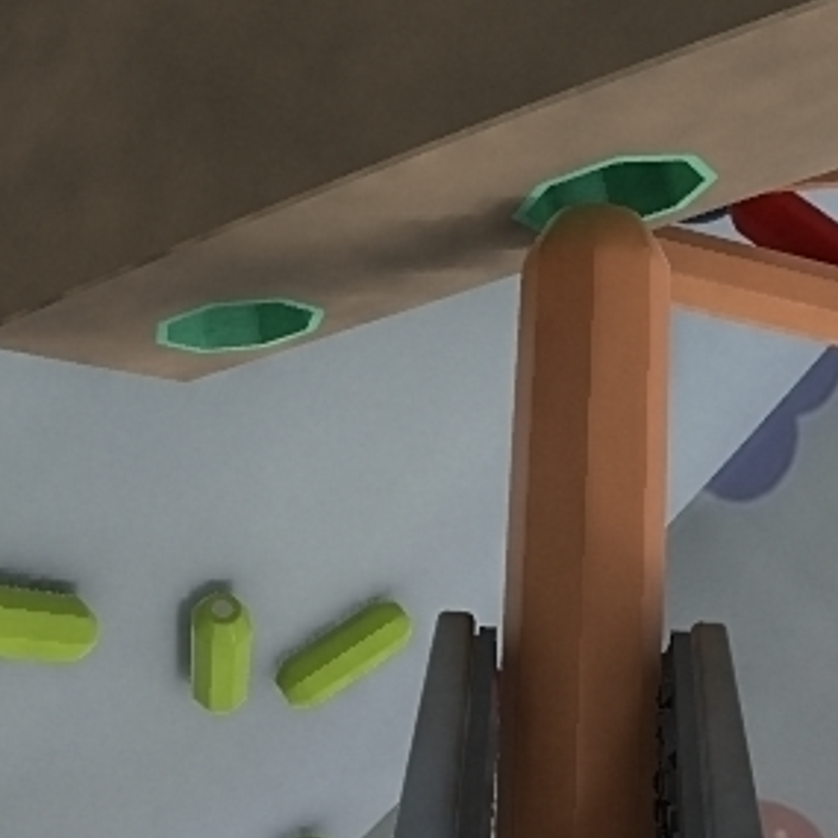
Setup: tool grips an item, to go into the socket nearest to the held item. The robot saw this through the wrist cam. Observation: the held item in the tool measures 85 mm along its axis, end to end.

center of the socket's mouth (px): (615,197)
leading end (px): (598,217)
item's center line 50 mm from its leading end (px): (583,625)
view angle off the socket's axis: 70°
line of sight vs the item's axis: 69°
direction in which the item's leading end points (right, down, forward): [0.03, -0.94, 0.35]
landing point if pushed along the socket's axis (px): (595,205)
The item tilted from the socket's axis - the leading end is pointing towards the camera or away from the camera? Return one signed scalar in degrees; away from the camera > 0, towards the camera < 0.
+3
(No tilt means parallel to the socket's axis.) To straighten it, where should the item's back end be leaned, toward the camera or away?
It should be leaned away from the camera.
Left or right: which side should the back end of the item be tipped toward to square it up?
Right
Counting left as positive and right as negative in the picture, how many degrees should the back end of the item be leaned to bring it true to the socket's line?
-14°
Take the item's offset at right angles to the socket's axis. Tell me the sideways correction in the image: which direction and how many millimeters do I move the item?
Right, 2.7 mm
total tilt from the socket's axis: 14°
